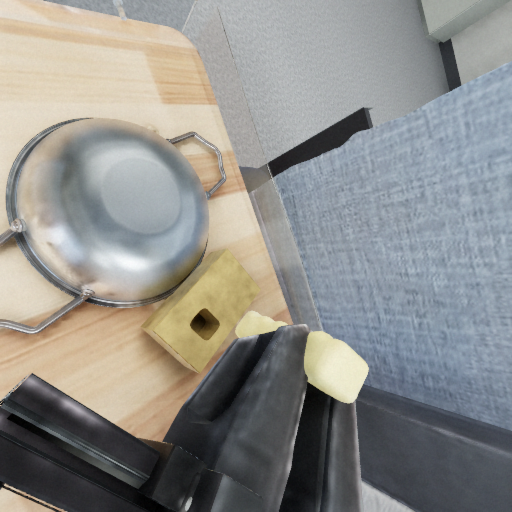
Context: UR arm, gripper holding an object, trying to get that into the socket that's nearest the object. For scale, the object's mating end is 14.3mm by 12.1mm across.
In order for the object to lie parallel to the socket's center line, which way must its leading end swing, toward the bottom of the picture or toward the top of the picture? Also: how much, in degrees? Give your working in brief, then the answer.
Leading end at [251, 328]
50 mm back along its center line: [336, 367]
If it were straight, that would be at [365, 347]
The difference has a component of 24.5 px toward the bottom of the picture
At about 4.13 px/mm, that's 24.5 / 4.13 = 5.9 mm
Its tail end leans asin(5.9 / 50) = 7° that way, so its leading end points toward the top of the picture
Answer: down, 7 deg
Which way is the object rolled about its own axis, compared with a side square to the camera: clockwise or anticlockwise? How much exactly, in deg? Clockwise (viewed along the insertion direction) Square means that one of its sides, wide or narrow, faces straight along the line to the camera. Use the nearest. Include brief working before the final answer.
Across its leading end, its midline runs from [244, 340] to [259, 317]
Square to the camera, that would run from [246, 341] to [257, 316]
So it's rolled about 11° clockwise
Answer: clockwise, 11 deg
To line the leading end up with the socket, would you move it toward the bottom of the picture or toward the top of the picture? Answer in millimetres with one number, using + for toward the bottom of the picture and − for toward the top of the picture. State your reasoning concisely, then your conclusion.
Leading end at [251, 328], socket at [205, 324]
Gap along the axis ≈ 40.1 mm
Pushed straight in, it lands at [205, 321]
Its miss has a component of 3.1 px toward the top of the picture
Scale that way ≈ 1.98 px/mm
Offset = 3.1 / 1.98 = 1.6 mm
Answer: 1.6
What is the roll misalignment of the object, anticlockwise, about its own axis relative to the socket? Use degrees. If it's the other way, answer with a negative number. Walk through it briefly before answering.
Across its leading end, its midline runs from [244, 340] to [259, 317]
Matched to the socket, that would run from [242, 339] to [260, 318]
So it's rolled about 8° anticlockwise
Answer: 8
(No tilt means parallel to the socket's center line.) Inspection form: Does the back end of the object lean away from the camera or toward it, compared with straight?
The back end leans 12° toward the camera.
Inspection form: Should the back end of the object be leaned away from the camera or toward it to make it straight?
The back end should be leaned 12° away from the camera.
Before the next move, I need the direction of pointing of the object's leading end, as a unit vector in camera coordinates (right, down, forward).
[-0.43, 0.05, 0.90]
